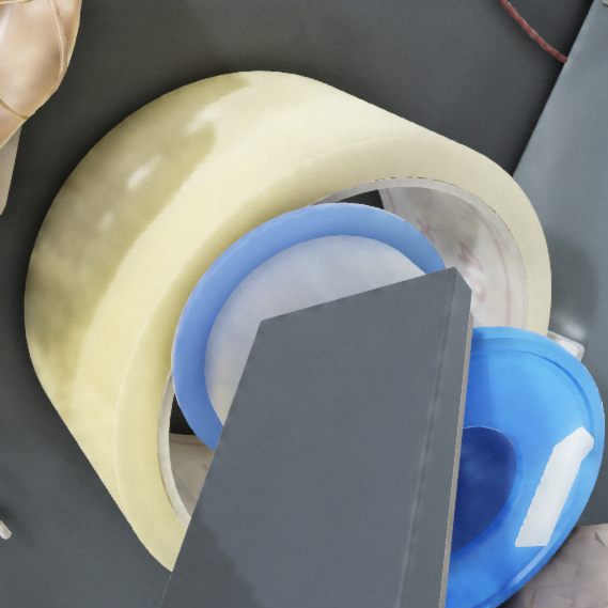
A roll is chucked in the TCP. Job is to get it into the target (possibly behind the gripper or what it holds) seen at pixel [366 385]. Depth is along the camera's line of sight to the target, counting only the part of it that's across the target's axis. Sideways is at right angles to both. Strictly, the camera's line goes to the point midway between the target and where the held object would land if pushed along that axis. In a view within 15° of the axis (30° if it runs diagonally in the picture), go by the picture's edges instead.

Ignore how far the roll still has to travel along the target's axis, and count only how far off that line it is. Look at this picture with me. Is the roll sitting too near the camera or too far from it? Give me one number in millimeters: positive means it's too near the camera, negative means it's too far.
+23 mm

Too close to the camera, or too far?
Too close.

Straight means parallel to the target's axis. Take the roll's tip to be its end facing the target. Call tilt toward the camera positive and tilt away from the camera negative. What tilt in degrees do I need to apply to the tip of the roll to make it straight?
+5°

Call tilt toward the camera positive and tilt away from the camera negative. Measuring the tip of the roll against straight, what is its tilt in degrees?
-5°

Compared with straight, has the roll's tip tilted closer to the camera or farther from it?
Farther from the camera.

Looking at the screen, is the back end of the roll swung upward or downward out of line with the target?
downward
